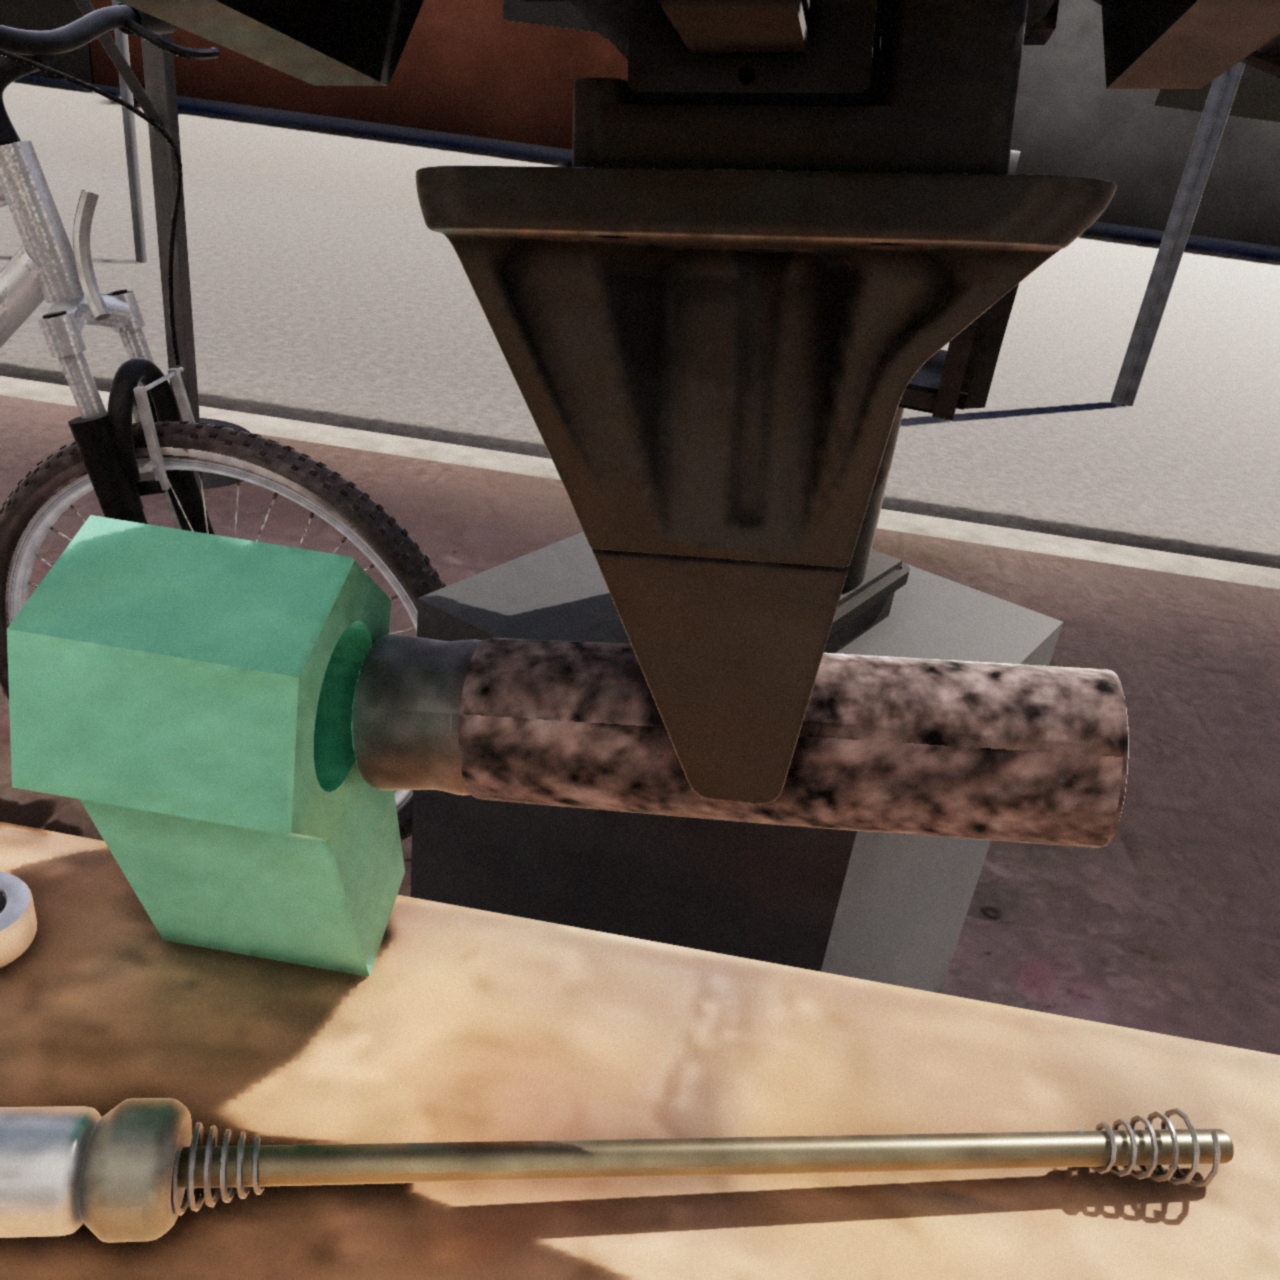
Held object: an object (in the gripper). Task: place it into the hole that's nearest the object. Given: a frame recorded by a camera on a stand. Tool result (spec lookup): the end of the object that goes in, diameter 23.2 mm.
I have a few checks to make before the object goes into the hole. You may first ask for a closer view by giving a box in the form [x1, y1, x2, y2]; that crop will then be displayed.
[240, 470, 1020, 1250]
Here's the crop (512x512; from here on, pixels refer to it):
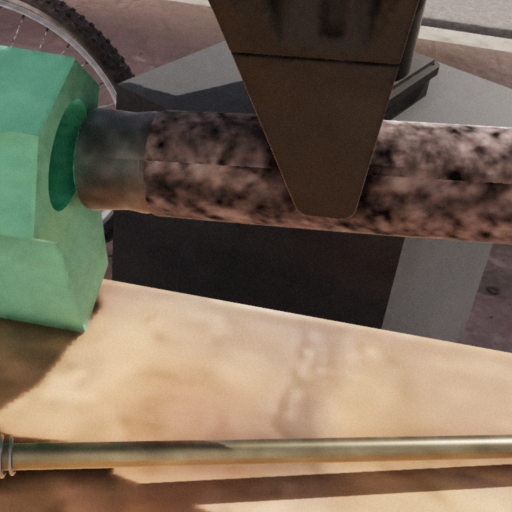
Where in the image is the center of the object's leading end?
(91, 158)
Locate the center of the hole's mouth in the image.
(69, 155)
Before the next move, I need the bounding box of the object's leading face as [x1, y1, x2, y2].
[69, 107, 110, 209]
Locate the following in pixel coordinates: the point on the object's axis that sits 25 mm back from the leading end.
(201, 166)
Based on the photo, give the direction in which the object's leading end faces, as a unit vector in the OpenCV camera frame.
[-0.98, -0.06, 0.17]
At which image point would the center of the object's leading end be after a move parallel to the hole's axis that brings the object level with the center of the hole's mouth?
(81, 156)
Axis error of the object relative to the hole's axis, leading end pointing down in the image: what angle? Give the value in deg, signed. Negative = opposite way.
5
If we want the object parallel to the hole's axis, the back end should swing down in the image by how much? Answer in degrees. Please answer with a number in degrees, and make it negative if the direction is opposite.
5
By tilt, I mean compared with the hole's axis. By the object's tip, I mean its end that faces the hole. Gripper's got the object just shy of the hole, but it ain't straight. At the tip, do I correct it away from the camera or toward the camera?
Toward
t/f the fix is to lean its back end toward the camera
false
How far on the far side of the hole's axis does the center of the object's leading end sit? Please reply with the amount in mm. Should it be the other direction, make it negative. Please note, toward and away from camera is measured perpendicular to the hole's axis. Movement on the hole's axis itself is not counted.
8.9
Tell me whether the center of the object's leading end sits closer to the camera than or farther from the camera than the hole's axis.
Farther
